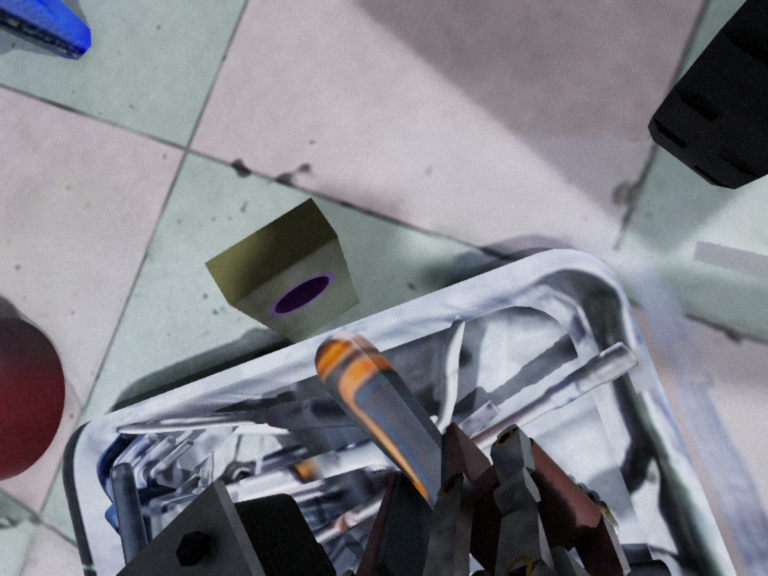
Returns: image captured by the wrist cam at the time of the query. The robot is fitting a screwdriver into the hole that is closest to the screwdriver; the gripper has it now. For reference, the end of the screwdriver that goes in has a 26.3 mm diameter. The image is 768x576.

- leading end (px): (328, 339)
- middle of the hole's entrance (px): (302, 295)
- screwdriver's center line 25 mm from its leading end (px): (363, 382)
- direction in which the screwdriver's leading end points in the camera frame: [-0.65, -0.71, 0.27]

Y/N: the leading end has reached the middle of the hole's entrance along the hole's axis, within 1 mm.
no
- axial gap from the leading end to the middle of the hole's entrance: 24.4 mm
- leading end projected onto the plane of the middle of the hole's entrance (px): (299, 295)
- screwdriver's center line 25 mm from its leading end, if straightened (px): (358, 387)

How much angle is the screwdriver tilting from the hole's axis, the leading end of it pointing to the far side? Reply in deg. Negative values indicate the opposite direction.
4.4

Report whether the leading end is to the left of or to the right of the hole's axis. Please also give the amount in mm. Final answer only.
1.4 mm left

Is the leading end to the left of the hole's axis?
yes

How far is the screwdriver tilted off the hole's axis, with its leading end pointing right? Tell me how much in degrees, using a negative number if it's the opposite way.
-6.6

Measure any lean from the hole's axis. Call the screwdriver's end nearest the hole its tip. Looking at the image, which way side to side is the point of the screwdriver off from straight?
Left
